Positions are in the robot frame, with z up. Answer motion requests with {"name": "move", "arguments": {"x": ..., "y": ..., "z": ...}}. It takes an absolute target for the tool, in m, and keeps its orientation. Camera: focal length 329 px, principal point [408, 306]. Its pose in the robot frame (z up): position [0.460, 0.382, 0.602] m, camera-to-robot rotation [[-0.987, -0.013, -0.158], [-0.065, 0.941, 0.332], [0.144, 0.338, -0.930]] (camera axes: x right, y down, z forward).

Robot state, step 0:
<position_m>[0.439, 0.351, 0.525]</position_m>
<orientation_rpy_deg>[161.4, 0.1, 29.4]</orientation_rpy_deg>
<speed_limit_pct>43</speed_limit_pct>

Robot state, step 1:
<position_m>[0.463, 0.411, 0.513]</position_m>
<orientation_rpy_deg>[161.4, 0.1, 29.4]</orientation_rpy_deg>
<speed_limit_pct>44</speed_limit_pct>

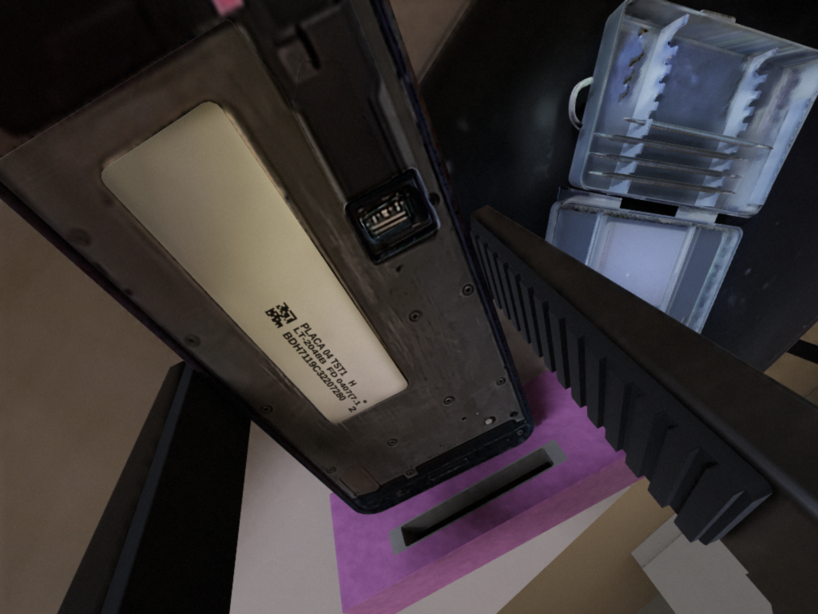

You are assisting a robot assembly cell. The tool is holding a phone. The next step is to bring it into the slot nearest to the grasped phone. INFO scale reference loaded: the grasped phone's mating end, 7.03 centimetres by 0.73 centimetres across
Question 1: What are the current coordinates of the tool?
[0.463, 0.411, 0.513]
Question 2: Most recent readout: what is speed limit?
44%
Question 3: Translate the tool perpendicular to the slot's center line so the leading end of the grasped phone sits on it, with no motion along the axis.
{"name": "move", "arguments": {"x": 0.462, "y": 0.411, "z": 0.514}}
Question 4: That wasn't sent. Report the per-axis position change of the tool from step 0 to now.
[0.024, 0.060, -0.012]
